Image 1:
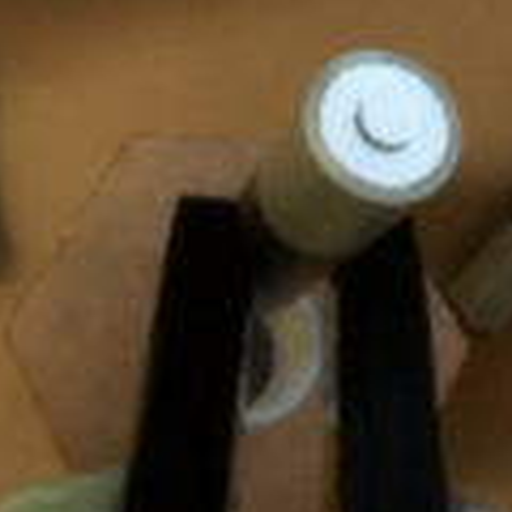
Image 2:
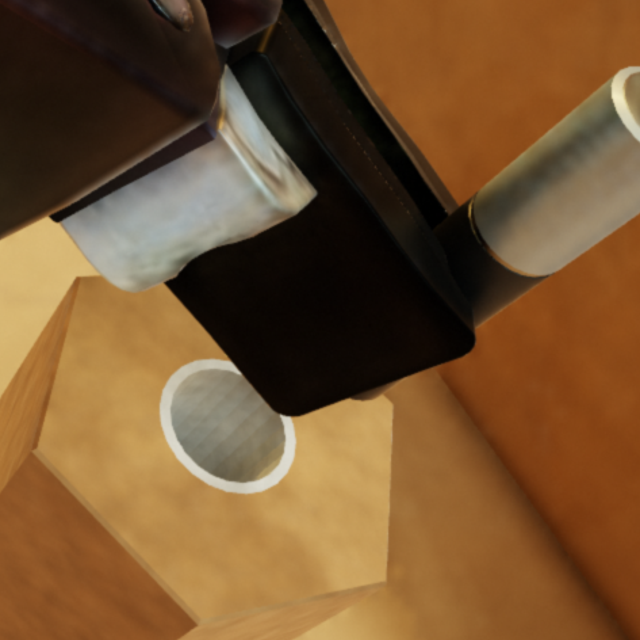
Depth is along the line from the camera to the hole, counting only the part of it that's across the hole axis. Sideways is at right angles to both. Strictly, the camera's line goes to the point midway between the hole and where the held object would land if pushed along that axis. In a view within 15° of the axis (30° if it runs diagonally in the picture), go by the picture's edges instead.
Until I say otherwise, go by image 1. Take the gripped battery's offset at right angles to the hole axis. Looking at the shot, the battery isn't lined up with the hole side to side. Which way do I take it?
Right
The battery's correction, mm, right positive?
1.0 mm
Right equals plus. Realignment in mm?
1.0 mm
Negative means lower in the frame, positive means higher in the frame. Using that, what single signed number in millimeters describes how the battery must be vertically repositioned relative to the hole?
-5.6 mm
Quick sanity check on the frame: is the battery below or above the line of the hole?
Above
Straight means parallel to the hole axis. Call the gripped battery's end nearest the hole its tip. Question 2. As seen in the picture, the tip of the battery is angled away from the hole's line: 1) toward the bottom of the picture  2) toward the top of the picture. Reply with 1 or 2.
1
